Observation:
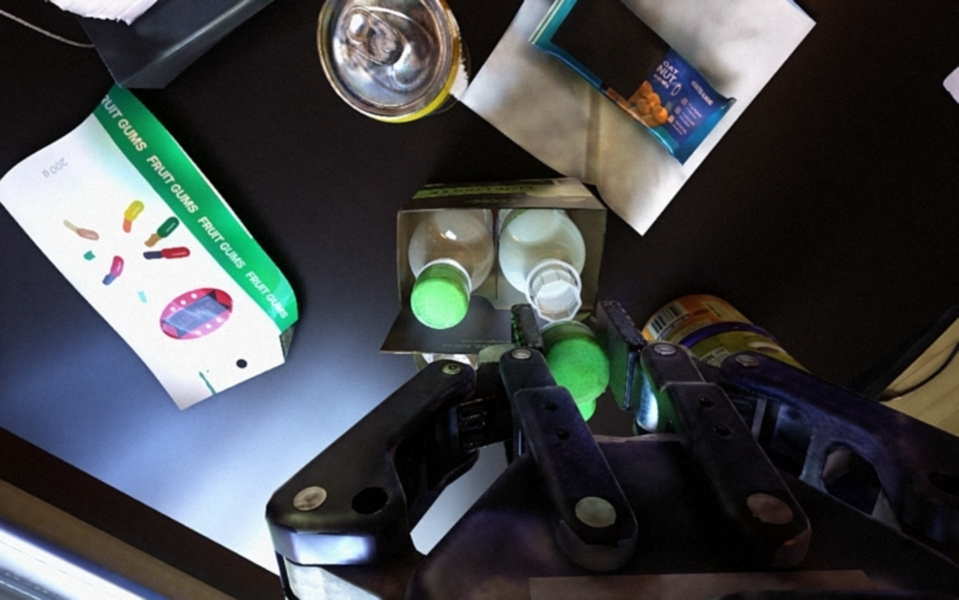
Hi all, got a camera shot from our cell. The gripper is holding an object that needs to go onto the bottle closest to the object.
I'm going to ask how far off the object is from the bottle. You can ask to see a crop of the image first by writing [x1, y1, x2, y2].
[500, 230, 670, 400]
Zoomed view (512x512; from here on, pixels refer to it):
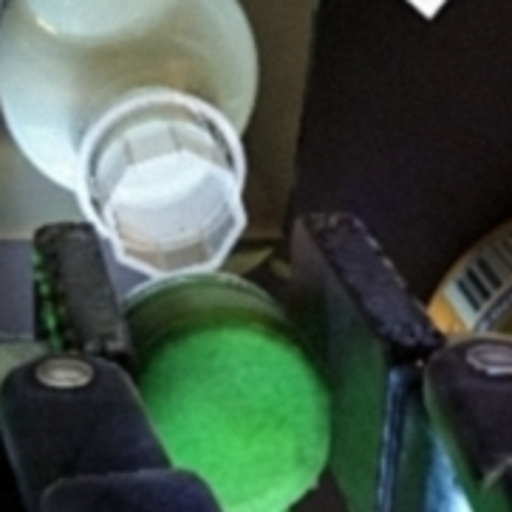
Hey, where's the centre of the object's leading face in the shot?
(193,376)
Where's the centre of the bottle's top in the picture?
(174,217)
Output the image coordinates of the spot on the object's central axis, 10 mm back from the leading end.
(209,401)
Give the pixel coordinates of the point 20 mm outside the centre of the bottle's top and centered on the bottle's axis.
(193,275)
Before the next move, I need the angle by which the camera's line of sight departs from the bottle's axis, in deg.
24.0
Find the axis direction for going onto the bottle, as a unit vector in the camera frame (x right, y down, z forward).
[0.02, -0.38, 0.92]
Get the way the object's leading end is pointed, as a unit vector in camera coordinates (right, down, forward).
[0.00, -0.18, 0.98]
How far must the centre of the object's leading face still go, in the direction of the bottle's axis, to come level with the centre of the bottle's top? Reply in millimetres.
43.0 mm
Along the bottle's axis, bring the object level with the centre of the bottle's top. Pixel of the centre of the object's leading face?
(151,232)
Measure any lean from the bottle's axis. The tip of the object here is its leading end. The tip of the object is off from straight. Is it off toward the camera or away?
away
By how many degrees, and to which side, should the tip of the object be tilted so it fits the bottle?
5.2° to the right
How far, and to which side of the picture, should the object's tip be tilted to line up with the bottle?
5.2° to the right
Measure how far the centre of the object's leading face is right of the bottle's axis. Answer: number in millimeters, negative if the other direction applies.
-3.7
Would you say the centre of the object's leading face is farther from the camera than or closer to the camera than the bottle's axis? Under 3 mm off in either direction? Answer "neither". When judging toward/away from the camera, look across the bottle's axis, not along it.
neither
